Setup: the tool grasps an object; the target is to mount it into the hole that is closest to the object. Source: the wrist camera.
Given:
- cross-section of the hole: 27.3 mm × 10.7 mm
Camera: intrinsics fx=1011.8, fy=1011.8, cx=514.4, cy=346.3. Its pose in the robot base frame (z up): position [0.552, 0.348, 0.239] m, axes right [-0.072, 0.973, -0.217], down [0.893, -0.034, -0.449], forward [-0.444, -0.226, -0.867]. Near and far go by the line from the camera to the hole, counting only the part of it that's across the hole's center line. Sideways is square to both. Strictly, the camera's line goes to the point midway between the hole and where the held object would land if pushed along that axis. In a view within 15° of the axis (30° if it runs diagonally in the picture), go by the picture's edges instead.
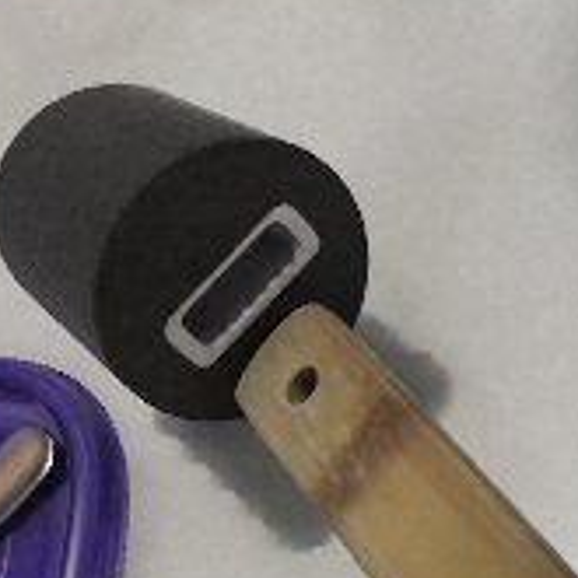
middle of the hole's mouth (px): (244, 285)
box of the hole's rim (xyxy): [175, 215, 309, 355]
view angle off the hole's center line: 32°
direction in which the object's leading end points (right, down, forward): [-0.55, -0.45, 0.71]
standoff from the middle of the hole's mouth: 3.3 mm
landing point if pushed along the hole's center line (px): (268, 342)
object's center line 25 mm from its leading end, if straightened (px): (345, 394)
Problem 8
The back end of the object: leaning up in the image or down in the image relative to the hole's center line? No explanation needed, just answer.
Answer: down
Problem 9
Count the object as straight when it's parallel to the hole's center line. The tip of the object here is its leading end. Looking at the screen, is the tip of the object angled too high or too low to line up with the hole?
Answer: Too high
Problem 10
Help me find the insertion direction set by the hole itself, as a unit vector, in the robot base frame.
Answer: [-0.56, -0.77, -0.30]
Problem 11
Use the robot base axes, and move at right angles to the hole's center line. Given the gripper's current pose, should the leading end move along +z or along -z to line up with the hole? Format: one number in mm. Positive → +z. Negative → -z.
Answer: 12.2
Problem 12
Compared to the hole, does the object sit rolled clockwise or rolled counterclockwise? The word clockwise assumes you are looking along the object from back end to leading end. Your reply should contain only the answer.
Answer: counterclockwise
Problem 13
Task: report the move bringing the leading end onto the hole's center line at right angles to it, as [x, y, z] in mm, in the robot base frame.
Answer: [-5.9, -0.5, 12.2]
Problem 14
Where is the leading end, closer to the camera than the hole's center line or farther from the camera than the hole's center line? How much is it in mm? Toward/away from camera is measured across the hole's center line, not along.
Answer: 11.9 mm farther
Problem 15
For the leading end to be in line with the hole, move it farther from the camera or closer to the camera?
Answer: closer
